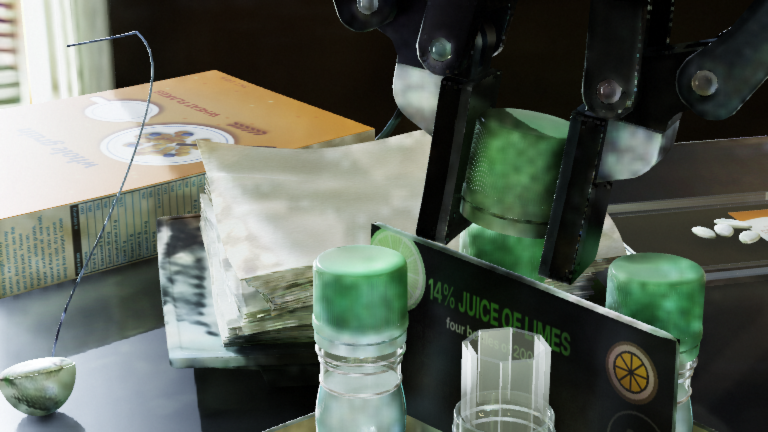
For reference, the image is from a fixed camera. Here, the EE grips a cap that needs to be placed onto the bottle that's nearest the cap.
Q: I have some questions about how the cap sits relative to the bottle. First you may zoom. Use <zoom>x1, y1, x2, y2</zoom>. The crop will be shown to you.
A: <zoom>280, 0, 660, 380</zoom>
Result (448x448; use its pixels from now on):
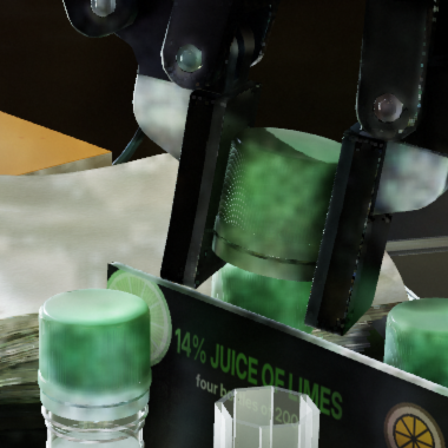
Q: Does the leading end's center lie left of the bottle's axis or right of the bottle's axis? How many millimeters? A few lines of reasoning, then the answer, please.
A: Leading end at (275, 258), bottle at (267, 406)
Gap along the axis ≈ 31.3 mm
Pushed straight on, it lands at (269, 407)
Its miss has a component of 2.8 px right
Scale that way ≈ 5.06 px/mm
Offset = 2.8 / 5.06 = 0.6 mm
So: right, 0.6 mm
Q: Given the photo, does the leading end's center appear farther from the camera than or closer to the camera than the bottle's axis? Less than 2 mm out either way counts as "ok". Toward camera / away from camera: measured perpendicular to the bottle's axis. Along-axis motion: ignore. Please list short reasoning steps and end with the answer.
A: Leading end at (275, 258), bottle at (267, 406)
Gap along the axis ≈ 31.3 mm
Pushed straight on, it lands at (269, 407)
Its miss has a component of 0.2 px closer to the camera
Scale that way ≈ 2.12 px/mm
Offset = 0.2 / 2.12 = 0.1 mm
So: ok
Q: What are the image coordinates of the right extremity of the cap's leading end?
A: (339, 270)
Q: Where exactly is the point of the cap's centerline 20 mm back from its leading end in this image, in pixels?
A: (295, 158)
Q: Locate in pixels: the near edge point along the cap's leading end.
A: (274, 278)
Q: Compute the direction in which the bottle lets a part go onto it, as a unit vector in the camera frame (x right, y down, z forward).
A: [0.00, 0.94, 0.33]
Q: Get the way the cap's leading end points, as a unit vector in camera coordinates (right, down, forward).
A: [-0.16, 0.94, 0.31]
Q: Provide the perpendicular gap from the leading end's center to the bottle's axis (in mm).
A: 0.6 mm
